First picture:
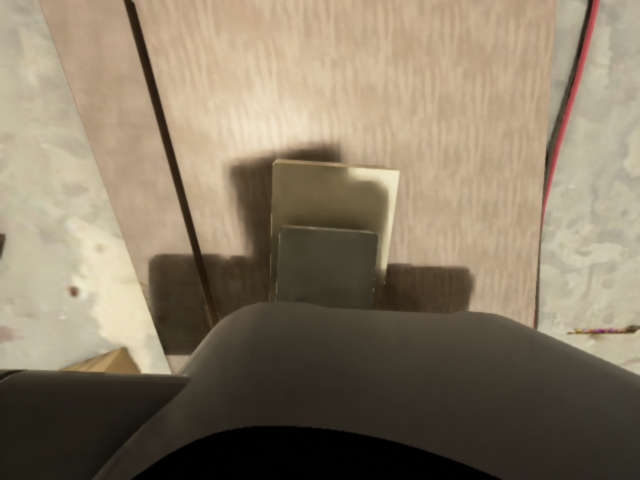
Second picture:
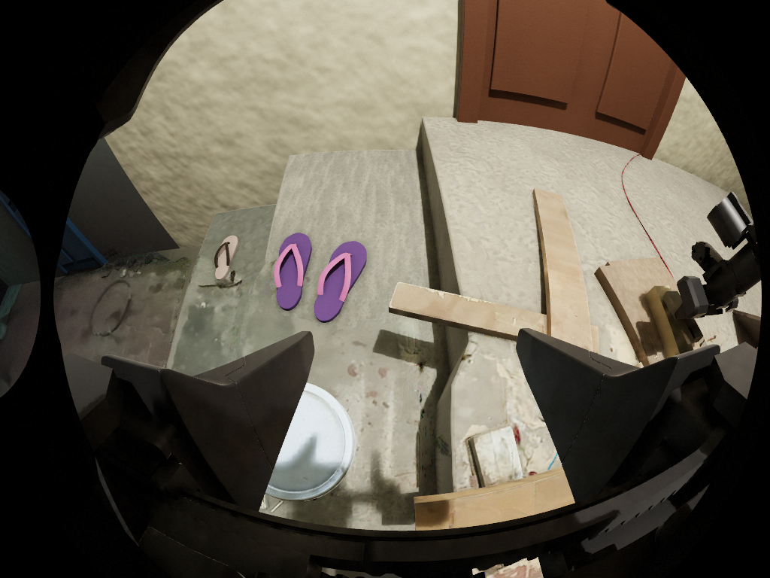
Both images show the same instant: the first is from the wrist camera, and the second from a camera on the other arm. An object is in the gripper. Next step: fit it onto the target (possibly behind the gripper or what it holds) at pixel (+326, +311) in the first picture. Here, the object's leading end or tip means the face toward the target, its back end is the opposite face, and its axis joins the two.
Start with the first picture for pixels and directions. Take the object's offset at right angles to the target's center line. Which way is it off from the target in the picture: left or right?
Left

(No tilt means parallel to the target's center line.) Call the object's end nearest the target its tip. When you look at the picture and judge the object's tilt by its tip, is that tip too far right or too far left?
The tip is too far left.

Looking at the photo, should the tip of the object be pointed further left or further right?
It should be pointed further right.

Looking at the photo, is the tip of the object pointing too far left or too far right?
It's pointing too far left.

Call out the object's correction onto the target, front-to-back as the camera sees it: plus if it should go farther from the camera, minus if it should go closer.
-6 mm

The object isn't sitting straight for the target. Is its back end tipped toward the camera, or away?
Toward

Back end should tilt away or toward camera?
away

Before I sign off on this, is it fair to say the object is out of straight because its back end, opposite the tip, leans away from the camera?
No
